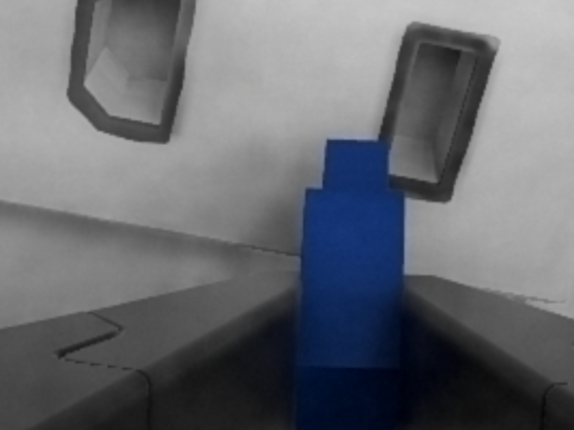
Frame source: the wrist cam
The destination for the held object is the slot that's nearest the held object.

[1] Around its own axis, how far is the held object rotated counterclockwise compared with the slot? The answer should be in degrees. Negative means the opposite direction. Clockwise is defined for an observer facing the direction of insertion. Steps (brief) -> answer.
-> Across its leading end, its midline runs from (324, 203) to (384, 205)
Matched to the slot, that would run from (325, 199) to (383, 209)
So it's rolled about 11° counterclockwise
=> 11

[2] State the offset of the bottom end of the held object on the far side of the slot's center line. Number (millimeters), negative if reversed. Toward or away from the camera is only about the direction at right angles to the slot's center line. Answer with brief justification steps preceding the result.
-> Leading end at (354, 204), slot at (430, 116)
Gap along the axis ≈ 10.9 mm
Pushed straight in, it lands at (356, 152)
Its miss has a component of 33.4 px farther from the camera
Scale that way ≈ 7.02 px/mm
Offset = 33.4 / 7.02 = 4.8 mm
=> 4.8

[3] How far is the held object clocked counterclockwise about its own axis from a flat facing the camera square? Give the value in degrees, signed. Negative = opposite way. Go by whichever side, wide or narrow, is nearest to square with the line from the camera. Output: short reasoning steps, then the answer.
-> Across its leading end, its midline runs from (324, 203) to (384, 205)
Square to the camera, that would run from (324, 203) to (384, 205)
So it's rolled about 0°
=> 0

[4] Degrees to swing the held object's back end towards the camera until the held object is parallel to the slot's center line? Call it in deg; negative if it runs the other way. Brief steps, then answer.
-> If it were straight, the held object would be seen about 35° from end-on
It's seen about 42° from end-on
Its back end leans 42 - 35 = 7° farther from the camera, so its leading end points closer to the camera
=> 7

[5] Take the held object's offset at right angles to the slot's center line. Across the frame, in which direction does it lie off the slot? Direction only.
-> left

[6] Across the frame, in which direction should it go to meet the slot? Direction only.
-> right

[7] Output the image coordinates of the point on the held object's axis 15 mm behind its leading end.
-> (350, 307)

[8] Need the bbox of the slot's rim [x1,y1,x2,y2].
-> [382, 40, 480, 187]

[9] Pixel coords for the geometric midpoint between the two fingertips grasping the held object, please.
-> (360, 309)

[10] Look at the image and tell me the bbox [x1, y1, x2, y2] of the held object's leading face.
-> [323, 138, 388, 265]

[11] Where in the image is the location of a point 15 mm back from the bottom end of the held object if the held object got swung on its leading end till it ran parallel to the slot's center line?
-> (351, 294)

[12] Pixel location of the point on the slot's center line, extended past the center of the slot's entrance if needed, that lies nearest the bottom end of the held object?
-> (435, 166)
